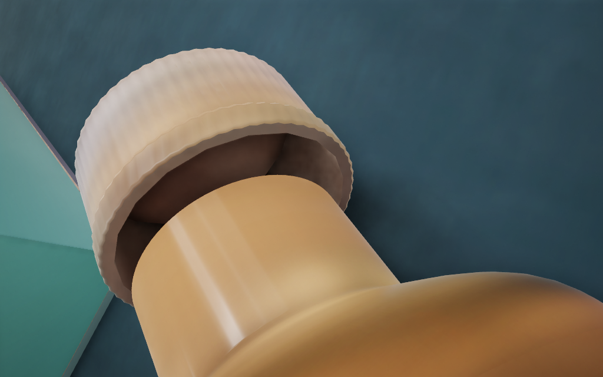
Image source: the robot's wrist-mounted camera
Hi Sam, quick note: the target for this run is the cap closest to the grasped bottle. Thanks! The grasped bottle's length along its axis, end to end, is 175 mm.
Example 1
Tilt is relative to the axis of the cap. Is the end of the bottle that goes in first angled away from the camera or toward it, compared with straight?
away

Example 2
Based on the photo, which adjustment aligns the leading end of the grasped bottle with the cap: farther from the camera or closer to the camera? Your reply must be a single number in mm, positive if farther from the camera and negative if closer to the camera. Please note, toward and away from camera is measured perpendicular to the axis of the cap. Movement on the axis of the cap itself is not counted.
-3.3

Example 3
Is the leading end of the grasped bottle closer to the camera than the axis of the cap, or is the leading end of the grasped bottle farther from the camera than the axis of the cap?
Farther
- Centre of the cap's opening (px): [237, 229]
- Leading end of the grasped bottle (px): [243, 264]
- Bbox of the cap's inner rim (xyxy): [114, 133, 342, 306]
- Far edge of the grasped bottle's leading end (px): [272, 317]
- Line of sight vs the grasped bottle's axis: 51.9°
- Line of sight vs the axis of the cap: 54.1°
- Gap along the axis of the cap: 4.1 mm
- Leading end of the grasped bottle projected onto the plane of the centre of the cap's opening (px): [233, 245]
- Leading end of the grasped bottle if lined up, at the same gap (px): [248, 249]
